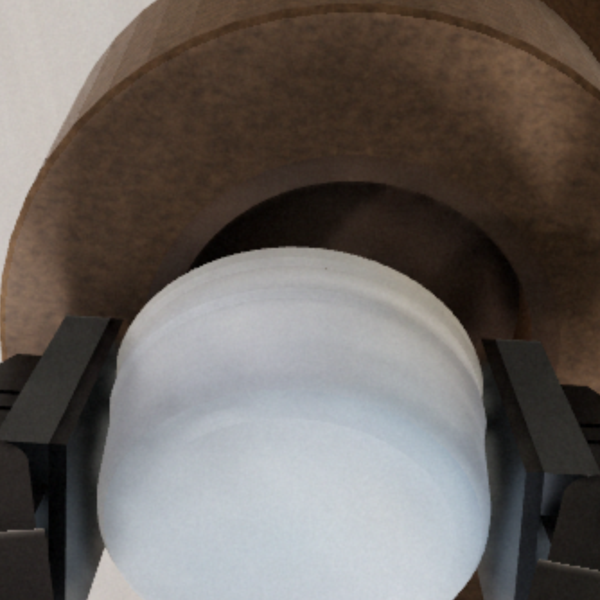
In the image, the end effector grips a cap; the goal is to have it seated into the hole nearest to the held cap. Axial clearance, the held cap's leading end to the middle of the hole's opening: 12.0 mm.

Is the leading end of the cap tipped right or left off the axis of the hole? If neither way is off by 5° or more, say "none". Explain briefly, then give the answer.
Leading end at x=297, y=395
20 mm back along its center line: x=291, y=530
If it were straight, that would be at x=294, y=502
The difference has a component of 4.0 px left
At about 10.13 px/mm, that's 4.0 / 10.13 = 0.4 mm
Its back end leans asin(0.4 / 20) = 1° that way, so its leading end points right
Answer: none

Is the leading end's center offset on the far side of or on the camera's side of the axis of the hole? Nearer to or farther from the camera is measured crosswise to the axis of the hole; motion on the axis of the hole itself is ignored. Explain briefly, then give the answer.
Leading end at x=297, y=395, hole at x=349, y=349
Gap along the axis ≈ 12.0 mm
Pushed straight in, it lands at x=298, y=343
Its miss has a component of 6.2 px towards the camera
Scale that way ≈ 7.36 px/mm
Offset = 6.2 / 7.36 = 0.8 mm
Answer: camera's side

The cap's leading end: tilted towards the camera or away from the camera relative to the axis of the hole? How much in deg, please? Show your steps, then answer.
Leading end at x=297, y=395
20 mm back along its center line: x=291, y=530
If it were straight, that would be at x=294, y=502
The difference has a component of 30.8 px away from the camera
At about 8.45 px/mm, that's 30.8 / 8.45 = 3.6 mm
Its back end leans asin(3.6 / 20) = 10° that way, so its leading end points towards the camera
Answer: towards, 10°
